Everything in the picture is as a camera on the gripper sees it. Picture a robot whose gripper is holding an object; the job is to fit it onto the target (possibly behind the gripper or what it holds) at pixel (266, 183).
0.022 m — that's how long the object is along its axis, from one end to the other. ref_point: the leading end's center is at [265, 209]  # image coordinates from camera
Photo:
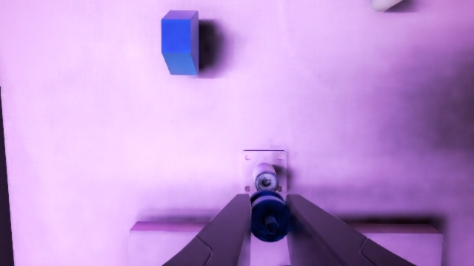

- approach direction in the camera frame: [0.02, -0.12, 0.99]
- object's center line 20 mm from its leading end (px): [272, 226]
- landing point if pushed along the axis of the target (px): [265, 206]
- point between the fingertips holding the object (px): [263, 209]

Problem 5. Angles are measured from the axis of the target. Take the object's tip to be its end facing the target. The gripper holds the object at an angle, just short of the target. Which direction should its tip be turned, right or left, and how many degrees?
Right, 2 degrees
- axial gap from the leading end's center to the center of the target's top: 2.5 mm

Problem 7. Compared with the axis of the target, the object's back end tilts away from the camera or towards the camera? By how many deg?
towards, 6°

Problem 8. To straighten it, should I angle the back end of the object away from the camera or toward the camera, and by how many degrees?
Away from the camera, 6 degrees

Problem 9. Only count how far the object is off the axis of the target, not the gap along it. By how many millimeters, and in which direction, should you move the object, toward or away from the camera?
7.9 mm toward the camera

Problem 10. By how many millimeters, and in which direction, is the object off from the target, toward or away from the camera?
7.9 mm away from the camera
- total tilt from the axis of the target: 6°
